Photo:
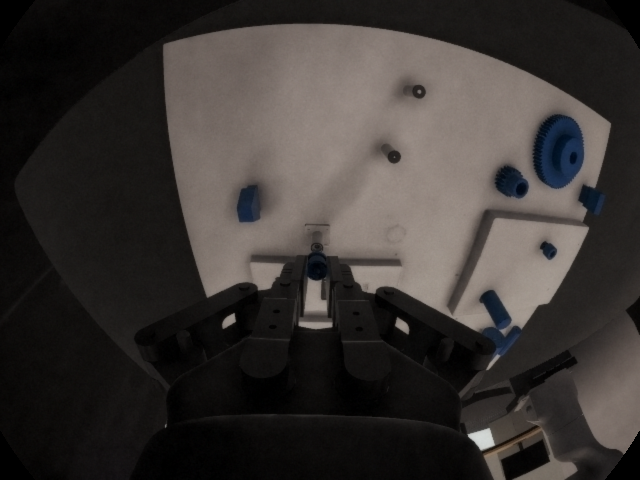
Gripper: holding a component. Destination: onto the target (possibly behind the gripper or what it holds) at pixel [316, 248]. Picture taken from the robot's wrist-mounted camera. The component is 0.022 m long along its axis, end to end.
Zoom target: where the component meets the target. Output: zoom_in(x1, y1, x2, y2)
zoom_in(280, 210, 380, 310)
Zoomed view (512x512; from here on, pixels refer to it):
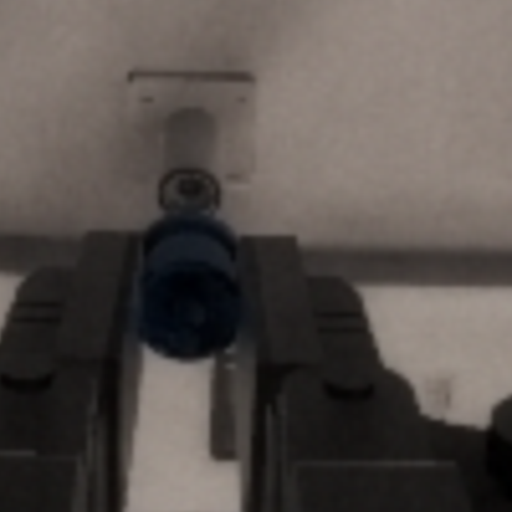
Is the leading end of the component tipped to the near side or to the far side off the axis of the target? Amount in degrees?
far side, 14°
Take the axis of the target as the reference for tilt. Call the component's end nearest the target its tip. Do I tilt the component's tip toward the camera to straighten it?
Yes.
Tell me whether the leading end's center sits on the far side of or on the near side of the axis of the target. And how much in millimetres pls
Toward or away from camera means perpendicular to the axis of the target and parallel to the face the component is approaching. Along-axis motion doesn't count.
far side, 5.7 mm
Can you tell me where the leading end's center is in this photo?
(188, 261)
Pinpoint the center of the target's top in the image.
(189, 196)
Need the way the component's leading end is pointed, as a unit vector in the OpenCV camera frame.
[0.00, -0.32, 0.95]
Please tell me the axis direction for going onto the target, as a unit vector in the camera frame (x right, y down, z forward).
[0.00, -0.53, 0.85]
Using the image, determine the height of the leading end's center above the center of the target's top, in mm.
6.3 mm
